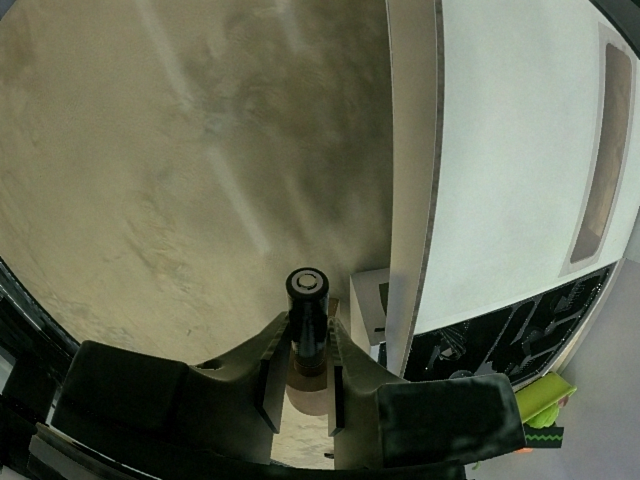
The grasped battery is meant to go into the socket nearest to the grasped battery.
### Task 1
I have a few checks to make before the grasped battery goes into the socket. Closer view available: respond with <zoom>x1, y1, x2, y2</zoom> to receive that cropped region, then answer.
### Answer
<zoom>230, 240, 400, 410</zoom>
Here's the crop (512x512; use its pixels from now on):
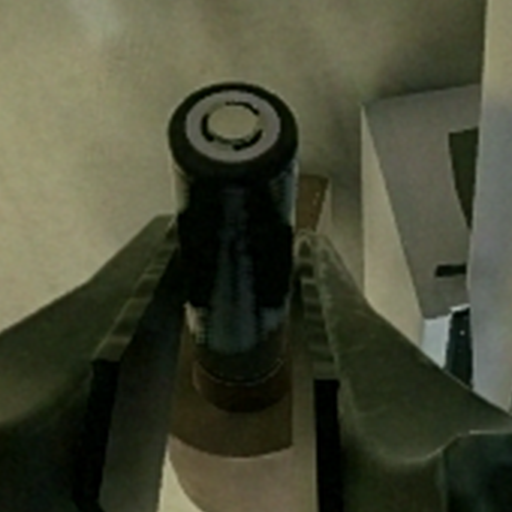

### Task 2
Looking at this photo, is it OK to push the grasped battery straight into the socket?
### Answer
No. Tilt the grasped battery's back end 4 degrees left and 6 degrees farther from the camera, pivoting on its leading end. Then slide it straight in.
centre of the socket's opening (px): [244, 367]
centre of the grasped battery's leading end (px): [239, 346]
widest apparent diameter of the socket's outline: 105 px
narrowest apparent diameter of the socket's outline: 88 px
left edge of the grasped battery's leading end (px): [192, 353]
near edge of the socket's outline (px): [253, 412]
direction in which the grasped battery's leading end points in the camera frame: [-0.02, 0.78, 0.63]
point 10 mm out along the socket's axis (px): [239, 341]
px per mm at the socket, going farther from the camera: 4.0
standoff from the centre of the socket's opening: 9 mm
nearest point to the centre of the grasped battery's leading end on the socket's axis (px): [240, 345]
